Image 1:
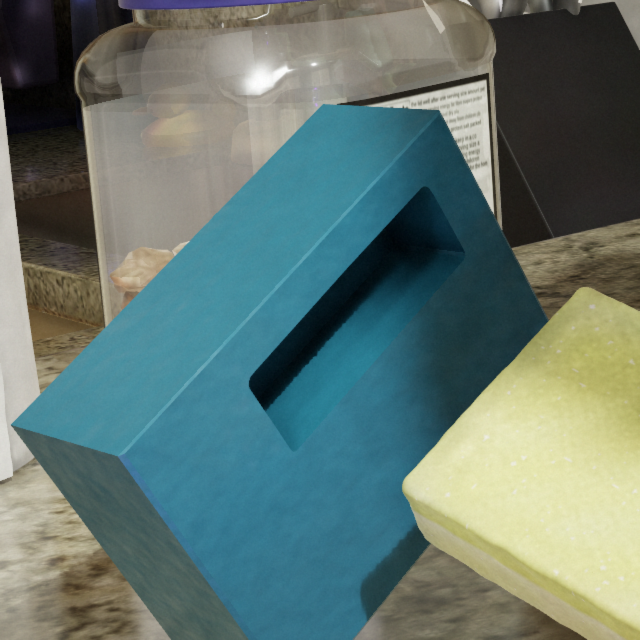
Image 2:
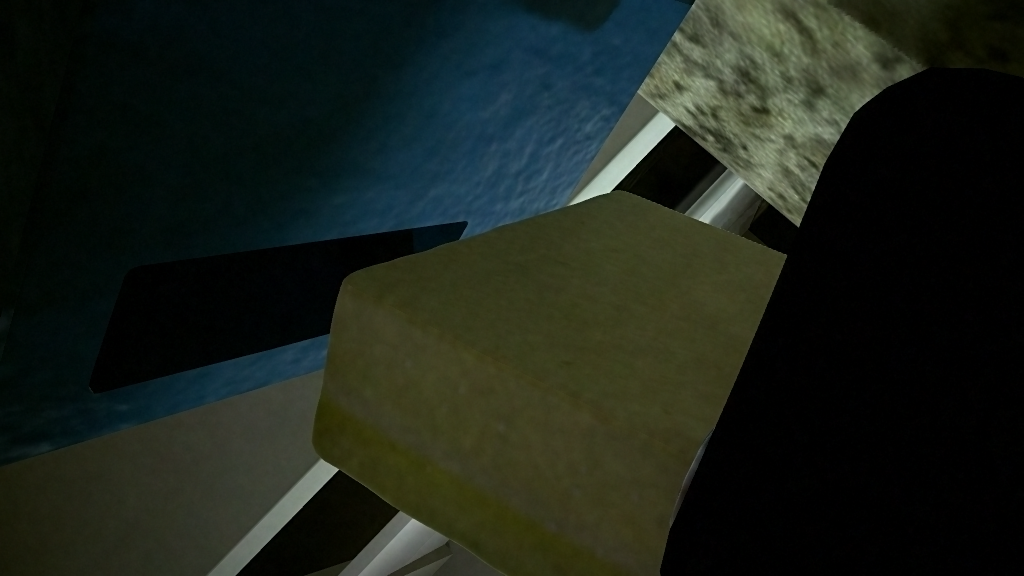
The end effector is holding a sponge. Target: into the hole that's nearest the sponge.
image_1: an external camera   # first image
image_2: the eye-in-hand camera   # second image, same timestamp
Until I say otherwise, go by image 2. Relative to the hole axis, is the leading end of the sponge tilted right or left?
left
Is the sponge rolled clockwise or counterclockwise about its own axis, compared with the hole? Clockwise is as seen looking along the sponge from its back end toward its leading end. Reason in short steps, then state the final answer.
Across its leading end, its midline runs from [470, 360] to [507, 217]
Matched to the hole, that would run from [468, 361] to [509, 217]
So it's rolled about 2° counterclockwise
Final answer: counterclockwise
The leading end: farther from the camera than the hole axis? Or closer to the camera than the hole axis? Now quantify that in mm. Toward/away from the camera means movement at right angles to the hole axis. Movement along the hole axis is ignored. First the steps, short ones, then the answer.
Image 2: leading end at [488, 291], hole at [308, 294]
Image 1: leading end at [500, 406], hole at [361, 315]
Let g be the gap along the axis, d the offset away from image 2's camera, and s the offset to the right in image 2
s ≈ 19.4 mm
In image 2 it looks 15.1 mm out along the axis: 0.87 g + 0.49 d - 0.04 s = 15.1
In image 1 it looks 34.9 mm out along the axis: 0.69 g - 0.71 d + 0.15 s = 34.9
Solving: g = 28.2 mm, d = -17.7 mm
Final answer: closer, 17.7 mm
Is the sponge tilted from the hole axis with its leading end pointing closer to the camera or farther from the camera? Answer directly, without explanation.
farther
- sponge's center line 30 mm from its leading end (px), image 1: [603, 462]
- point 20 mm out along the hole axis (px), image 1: [421, 325]
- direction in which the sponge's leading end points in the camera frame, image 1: [-0.70, -0.38, 0.60]
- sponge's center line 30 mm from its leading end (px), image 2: [691, 392]
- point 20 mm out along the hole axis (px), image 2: [384, 379]
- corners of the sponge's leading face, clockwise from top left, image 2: [330, 271], [613, 185], [576, 303], [298, 453]
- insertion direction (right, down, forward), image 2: [-0.67, -0.65, 0.35]
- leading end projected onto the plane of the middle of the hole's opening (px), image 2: [360, 165]
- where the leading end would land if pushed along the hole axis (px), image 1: [414, 388]
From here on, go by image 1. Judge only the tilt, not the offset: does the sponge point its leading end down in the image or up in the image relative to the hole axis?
up
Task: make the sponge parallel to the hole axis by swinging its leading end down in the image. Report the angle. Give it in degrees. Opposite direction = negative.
+14
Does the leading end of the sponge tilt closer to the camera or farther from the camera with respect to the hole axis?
closer
